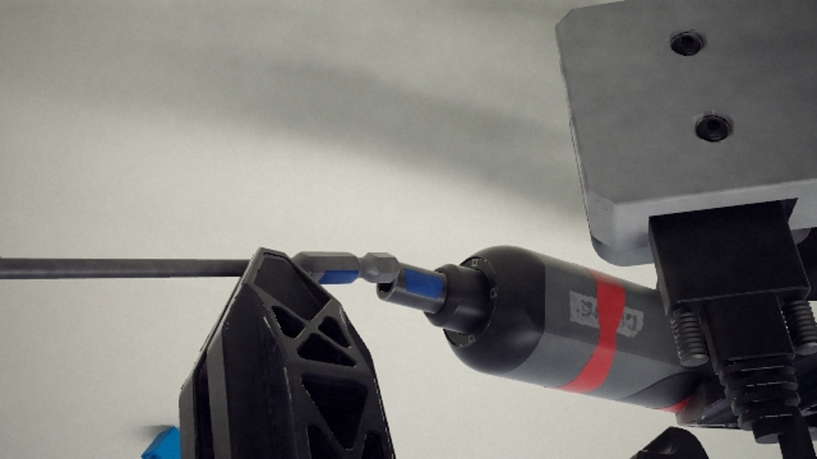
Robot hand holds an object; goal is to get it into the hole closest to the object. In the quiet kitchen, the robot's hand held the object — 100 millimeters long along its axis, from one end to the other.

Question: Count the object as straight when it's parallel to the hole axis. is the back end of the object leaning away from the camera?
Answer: no

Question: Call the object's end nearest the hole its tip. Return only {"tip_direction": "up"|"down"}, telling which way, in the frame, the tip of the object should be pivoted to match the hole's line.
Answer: {"tip_direction": "down"}

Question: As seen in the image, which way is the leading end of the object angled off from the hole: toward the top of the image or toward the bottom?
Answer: top

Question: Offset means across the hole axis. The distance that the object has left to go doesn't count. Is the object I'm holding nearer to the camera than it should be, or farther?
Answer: It's nearer than it should be.

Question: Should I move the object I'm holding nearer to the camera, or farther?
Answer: I should move it farther.
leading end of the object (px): (391, 267)
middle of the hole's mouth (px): (386, 279)
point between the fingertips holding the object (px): (261, 263)
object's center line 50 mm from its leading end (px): (196, 268)
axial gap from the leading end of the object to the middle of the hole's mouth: 3.7 mm
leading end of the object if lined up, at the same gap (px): (373, 276)
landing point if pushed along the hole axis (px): (405, 271)
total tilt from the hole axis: 19 degrees
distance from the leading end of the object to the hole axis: 8.7 mm
